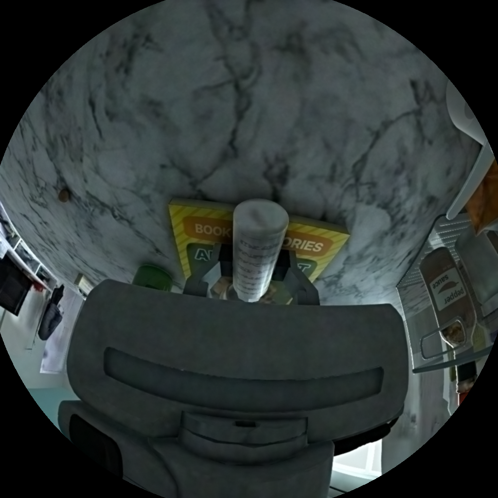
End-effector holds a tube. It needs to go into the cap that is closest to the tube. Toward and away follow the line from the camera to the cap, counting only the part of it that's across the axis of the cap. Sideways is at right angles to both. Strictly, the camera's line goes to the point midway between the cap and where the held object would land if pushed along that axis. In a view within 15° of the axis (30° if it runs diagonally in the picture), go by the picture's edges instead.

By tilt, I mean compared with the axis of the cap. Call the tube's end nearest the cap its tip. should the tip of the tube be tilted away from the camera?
no
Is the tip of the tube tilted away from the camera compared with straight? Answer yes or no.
yes
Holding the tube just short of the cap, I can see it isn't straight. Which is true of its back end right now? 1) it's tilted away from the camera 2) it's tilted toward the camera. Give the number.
2
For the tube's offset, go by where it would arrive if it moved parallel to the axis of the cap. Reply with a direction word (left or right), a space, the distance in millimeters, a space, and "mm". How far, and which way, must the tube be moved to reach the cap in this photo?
left 3.9 mm
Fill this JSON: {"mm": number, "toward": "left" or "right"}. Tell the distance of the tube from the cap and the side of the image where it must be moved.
{"mm": 3.9, "toward": "left"}
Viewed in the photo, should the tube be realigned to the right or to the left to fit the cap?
Left
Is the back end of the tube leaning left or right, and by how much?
Left, 13°
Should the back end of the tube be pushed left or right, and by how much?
Right, 13°
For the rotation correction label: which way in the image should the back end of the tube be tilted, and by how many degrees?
Right, 13°
